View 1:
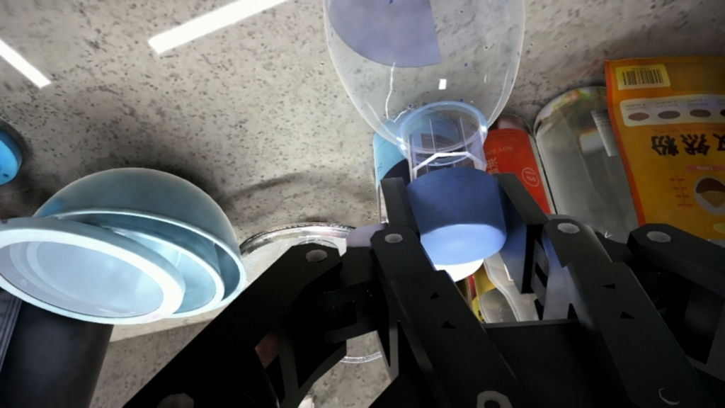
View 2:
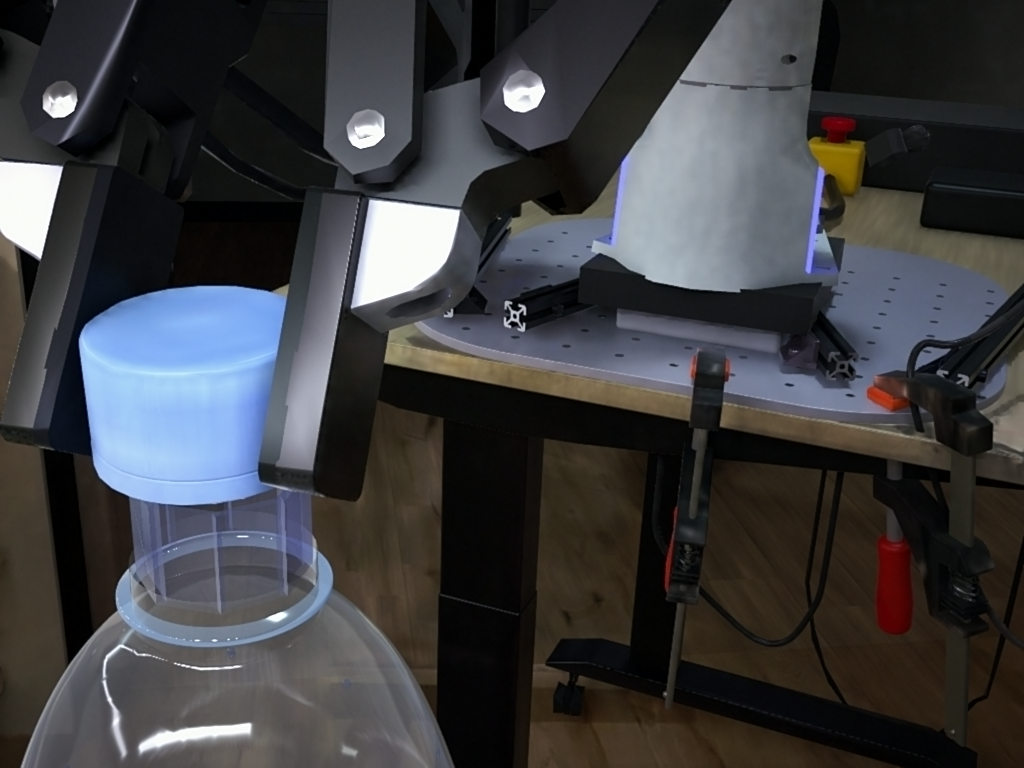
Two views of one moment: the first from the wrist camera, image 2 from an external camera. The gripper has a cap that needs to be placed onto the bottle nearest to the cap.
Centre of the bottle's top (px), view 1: (448, 176)
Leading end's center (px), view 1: (449, 193)
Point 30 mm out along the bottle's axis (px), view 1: (462, 259)
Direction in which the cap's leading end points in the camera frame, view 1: [-0.05, -0.86, 0.51]
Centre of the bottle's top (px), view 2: (220, 475)
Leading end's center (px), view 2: (210, 448)
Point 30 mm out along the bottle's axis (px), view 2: (208, 268)
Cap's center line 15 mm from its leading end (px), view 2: (200, 348)
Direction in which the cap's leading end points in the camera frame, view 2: [-0.03, 0.90, 0.43]
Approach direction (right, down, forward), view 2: [-0.04, 0.93, 0.36]
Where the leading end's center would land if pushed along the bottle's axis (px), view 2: (212, 482)
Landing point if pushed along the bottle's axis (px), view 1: (447, 180)
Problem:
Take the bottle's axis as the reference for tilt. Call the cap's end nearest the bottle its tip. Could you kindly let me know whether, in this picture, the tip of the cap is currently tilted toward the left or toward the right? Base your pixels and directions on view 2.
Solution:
The tip is tilted toward the right.
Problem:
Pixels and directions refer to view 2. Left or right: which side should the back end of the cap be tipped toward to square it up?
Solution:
Right
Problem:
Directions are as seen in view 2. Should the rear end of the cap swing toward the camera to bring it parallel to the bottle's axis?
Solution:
No
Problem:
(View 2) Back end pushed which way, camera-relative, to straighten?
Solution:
Away from the camera.
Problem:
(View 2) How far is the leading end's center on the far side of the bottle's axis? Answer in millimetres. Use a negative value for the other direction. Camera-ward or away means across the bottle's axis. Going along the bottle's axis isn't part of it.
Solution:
-2
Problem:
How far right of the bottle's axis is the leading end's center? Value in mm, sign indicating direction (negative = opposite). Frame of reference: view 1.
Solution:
-1
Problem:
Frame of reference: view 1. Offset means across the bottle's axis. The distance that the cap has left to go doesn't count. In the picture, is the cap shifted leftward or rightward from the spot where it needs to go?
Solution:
It's shifted leftward.
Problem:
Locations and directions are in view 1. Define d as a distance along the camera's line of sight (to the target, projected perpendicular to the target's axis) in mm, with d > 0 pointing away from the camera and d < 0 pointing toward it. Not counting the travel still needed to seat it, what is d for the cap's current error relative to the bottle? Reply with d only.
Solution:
2
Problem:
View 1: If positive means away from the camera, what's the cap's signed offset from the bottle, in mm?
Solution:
+2 mm
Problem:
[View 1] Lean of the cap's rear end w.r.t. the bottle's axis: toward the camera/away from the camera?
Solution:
Away
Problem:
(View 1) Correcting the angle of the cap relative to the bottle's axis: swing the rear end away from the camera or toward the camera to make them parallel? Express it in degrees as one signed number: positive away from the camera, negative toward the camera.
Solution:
-5
